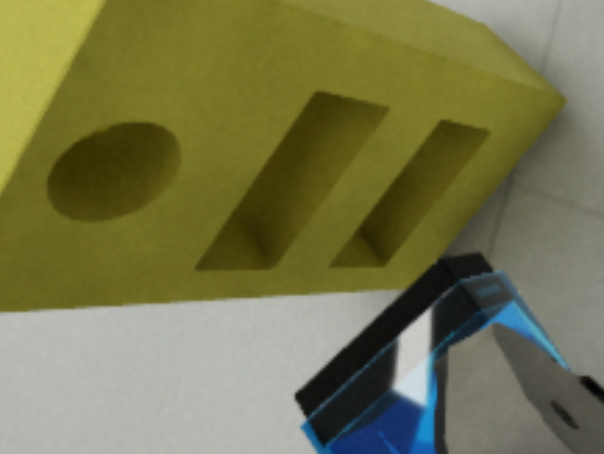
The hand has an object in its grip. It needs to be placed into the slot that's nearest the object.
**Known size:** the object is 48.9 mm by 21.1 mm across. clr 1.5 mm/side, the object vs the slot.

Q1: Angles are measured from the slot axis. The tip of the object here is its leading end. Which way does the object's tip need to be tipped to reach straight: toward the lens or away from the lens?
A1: Away from the lens, by 10°.
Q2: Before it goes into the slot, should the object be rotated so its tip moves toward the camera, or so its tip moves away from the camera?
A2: It should be rotated so its tip moves away from the camera.
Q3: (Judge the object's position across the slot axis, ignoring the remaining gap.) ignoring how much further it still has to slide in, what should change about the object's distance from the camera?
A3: make it closer
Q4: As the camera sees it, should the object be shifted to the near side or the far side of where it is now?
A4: the near side
